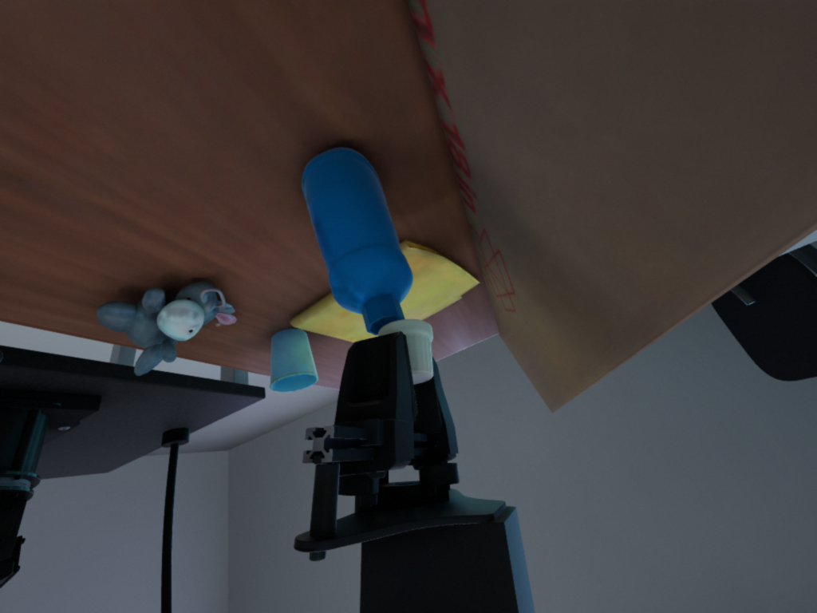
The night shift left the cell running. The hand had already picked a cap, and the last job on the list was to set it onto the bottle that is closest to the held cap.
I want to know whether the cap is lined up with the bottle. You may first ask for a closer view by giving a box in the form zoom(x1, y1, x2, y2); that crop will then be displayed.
zoom(340, 260, 450, 370)
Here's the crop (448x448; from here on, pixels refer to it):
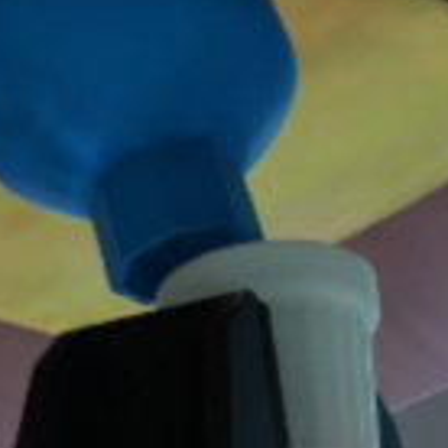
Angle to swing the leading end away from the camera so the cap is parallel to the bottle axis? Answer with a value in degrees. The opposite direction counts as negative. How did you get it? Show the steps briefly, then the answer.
If it were straight, the cap would be seen about 65° from end-on
It's seen about 66° from end-on
Its rear end leans 66 - 65 = 1° away from the camera, so its leading end points towards the camera
Answer: 1
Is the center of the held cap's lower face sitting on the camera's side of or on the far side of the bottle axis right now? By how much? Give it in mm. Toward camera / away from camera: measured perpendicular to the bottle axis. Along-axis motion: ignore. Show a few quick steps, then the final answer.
Leading end at [264, 286], bottle at [188, 265]
Gap along the axis ≈ 9.9 mm
Pushed straight on, it lands at [240, 216]
Its miss has a component of 30.3 px towards the camera
Scale that way ≈ 3.7 px/mm
Offset = 30.3 / 3.7 = 8.2 mm
Answer: 8.2 mm to the camera's side
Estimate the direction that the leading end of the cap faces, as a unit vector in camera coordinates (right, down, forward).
[-0.11, -0.87, 0.49]
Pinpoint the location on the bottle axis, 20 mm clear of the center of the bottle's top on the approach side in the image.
[232, 408]
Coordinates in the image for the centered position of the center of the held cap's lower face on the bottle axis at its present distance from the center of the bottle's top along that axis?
[209, 333]
